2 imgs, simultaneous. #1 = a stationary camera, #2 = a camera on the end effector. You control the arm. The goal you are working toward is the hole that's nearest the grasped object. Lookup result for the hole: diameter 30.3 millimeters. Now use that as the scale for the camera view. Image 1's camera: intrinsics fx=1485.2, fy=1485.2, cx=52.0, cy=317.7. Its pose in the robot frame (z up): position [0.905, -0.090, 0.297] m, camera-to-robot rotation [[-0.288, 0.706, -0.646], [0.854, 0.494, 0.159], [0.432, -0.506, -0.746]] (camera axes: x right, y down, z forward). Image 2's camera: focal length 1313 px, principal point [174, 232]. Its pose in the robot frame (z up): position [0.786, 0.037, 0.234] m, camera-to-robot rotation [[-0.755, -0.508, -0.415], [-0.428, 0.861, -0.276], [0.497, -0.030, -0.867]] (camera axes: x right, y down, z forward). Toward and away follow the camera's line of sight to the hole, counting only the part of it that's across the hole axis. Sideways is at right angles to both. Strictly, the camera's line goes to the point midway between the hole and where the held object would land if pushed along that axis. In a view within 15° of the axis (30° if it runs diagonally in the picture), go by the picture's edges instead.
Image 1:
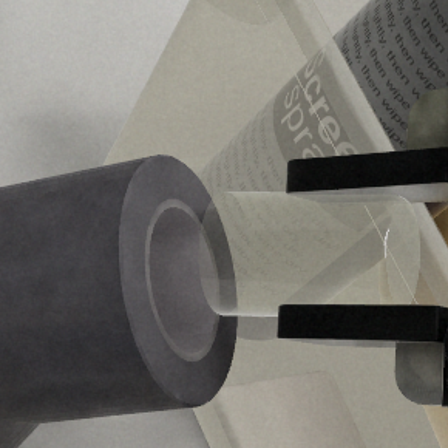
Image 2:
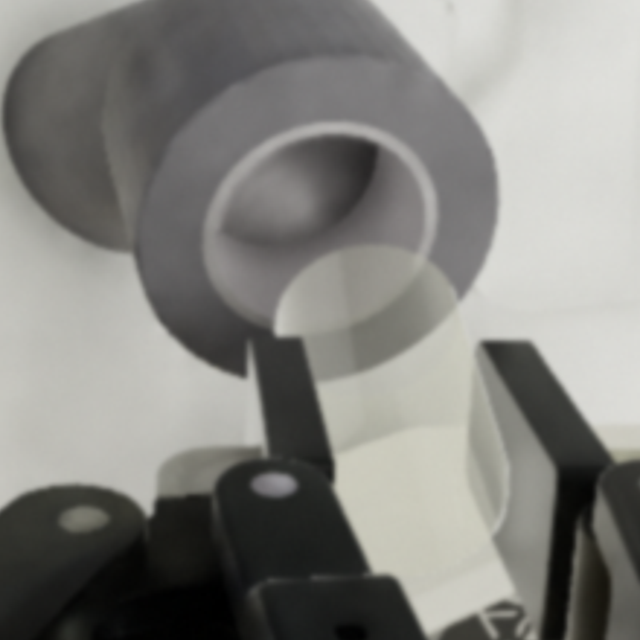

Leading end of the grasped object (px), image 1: [224, 253]
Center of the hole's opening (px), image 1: [184, 280]
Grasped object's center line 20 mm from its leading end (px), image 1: [313, 254]
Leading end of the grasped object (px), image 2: [366, 323]
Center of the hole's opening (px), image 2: [321, 232]
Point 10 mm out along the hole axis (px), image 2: [340, 268]
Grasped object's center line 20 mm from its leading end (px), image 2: [386, 409]
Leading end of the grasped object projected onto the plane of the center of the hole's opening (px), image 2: [360, 311]
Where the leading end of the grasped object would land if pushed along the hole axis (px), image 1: [210, 255]
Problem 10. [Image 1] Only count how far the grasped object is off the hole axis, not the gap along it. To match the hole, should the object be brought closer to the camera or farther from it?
Closer
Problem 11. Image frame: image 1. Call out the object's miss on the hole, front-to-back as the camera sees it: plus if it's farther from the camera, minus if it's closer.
+14.6 mm
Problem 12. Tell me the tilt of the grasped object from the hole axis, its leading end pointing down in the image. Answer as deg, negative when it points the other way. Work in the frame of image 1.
-9.0
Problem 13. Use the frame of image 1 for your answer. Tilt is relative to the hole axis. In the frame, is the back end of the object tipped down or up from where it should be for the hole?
down
